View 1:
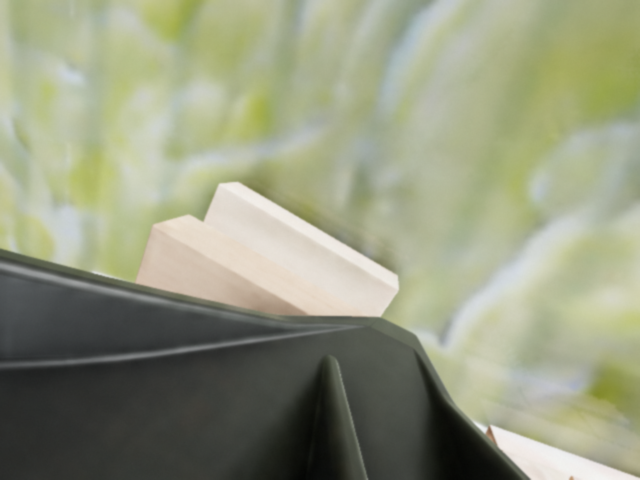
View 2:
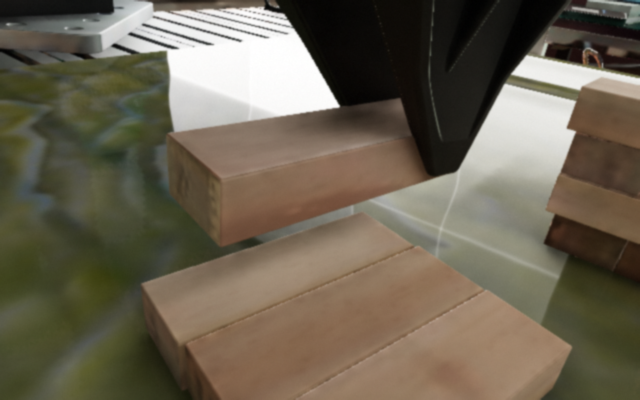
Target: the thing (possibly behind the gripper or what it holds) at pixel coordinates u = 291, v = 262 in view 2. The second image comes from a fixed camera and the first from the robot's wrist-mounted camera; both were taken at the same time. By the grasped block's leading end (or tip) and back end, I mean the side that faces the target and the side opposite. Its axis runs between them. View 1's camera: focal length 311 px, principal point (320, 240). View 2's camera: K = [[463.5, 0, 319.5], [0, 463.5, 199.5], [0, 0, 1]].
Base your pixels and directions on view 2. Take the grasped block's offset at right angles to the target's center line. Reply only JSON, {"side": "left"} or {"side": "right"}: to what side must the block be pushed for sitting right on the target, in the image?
{"side": "left"}

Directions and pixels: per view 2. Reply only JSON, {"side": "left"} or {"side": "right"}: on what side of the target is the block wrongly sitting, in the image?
{"side": "right"}

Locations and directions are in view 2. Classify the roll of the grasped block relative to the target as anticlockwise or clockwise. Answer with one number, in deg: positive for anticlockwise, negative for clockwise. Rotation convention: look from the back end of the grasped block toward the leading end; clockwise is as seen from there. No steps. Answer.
2

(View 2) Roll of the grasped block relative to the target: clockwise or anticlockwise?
anticlockwise

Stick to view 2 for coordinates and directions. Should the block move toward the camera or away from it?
toward

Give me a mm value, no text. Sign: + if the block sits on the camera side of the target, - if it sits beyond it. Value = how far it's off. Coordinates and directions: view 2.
-2.5

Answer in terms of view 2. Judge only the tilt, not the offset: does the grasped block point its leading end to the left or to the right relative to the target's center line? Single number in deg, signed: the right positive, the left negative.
-1

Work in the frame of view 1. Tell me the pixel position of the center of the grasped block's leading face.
(284, 310)

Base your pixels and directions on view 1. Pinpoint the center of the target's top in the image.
(291, 262)

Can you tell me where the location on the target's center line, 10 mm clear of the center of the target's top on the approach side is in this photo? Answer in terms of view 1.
(282, 271)

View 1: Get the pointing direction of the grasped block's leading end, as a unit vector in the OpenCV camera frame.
[0.21, -0.25, 0.94]

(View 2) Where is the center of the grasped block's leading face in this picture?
(329, 181)

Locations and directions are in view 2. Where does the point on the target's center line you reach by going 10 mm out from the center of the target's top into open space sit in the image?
(293, 232)

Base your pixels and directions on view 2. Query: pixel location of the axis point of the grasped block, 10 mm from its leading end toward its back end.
(334, 145)

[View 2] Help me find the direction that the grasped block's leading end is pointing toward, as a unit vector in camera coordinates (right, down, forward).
[-0.11, 0.87, 0.49]

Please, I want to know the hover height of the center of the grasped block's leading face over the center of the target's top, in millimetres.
24.6 mm

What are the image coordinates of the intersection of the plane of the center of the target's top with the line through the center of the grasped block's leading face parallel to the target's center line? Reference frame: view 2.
(320, 259)

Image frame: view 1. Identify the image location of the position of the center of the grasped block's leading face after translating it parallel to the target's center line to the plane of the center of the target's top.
(306, 280)
